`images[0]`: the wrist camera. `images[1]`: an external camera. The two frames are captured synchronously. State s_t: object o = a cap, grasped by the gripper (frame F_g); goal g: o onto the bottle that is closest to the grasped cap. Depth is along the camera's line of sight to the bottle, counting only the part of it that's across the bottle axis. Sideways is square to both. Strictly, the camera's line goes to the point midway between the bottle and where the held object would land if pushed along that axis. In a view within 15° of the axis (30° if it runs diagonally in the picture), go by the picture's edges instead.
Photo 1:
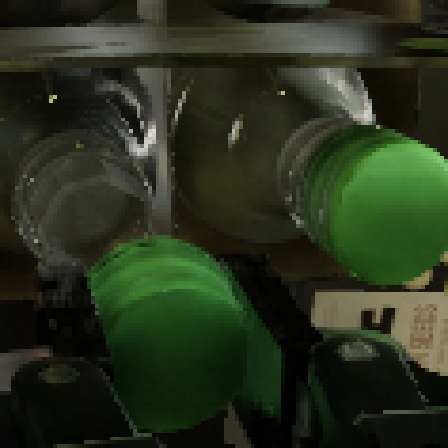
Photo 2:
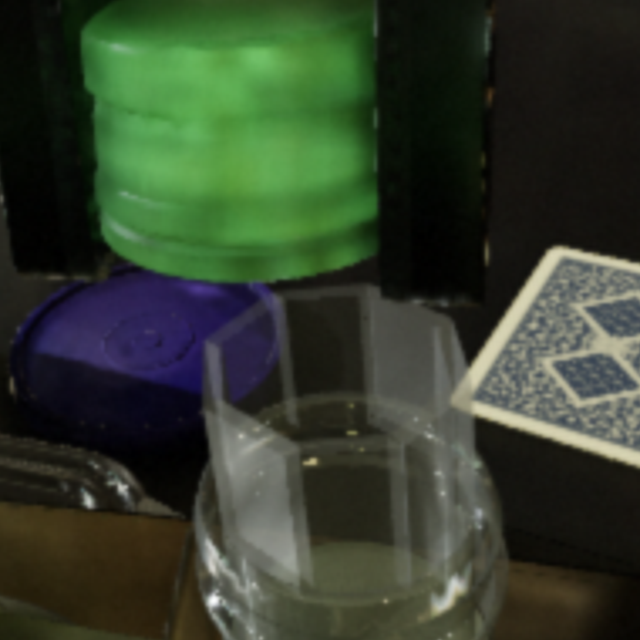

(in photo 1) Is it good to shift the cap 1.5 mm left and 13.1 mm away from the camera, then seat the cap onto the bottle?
No. That move goes the wrong way. Tilt the cap's tail end 5° right and 8° towards the camera, pivoting on its leading end. Shift the cap 1.5 mm left and 13.1 mm towards the camera. Then slide it straight on.

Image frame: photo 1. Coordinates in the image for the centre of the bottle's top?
[100, 234]

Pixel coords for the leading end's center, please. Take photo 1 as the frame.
[151, 306]

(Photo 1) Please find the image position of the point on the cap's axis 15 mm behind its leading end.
[170, 355]

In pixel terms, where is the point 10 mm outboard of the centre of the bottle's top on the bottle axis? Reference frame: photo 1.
[110, 252]

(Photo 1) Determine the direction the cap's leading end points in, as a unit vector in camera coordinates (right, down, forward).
[-0.05, -0.39, 0.92]

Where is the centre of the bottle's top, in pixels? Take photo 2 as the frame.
[329, 361]

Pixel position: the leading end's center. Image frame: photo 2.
[254, 216]

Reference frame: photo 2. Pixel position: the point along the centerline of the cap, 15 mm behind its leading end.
[243, 36]

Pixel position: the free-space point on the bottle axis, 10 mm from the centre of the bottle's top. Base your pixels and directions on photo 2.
[318, 247]

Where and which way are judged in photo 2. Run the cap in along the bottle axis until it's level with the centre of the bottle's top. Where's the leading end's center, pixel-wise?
[261, 272]

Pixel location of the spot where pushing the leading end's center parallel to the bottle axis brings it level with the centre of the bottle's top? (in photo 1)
[145, 294]

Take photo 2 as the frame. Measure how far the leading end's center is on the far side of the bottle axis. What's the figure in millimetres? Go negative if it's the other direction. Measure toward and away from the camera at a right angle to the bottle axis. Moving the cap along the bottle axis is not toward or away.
12.3
